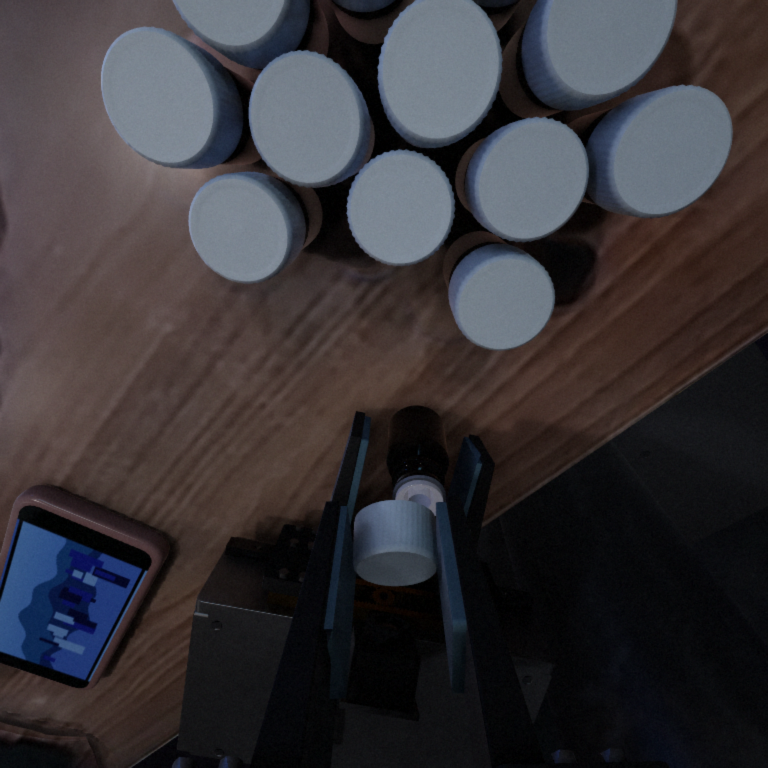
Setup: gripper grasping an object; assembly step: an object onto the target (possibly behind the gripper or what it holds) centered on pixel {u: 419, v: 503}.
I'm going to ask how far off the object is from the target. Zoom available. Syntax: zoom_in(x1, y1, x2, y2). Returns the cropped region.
zoom_in(320, 460, 470, 610)
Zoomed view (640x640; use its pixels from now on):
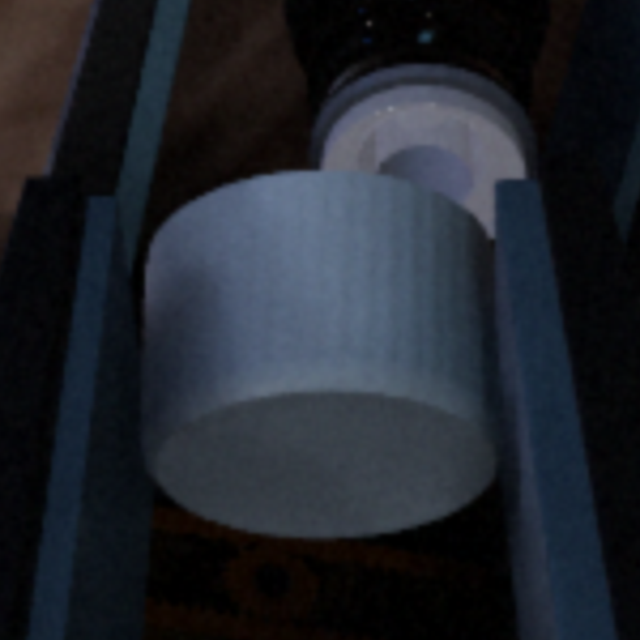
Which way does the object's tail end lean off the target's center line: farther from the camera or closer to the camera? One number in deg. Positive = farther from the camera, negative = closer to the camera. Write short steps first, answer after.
If it were straight, the object would be seen about 45° from end-on
It's seen about 61° from end-on
Its tail end leans 61 - 45 = 16° farther from the camera, so its leading end points closer to the camera
Answer: +16
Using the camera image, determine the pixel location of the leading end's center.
[320, 264]
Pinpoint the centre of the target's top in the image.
[424, 183]
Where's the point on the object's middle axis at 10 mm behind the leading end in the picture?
[323, 388]
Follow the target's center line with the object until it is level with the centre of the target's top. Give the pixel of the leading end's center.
[322, 181]
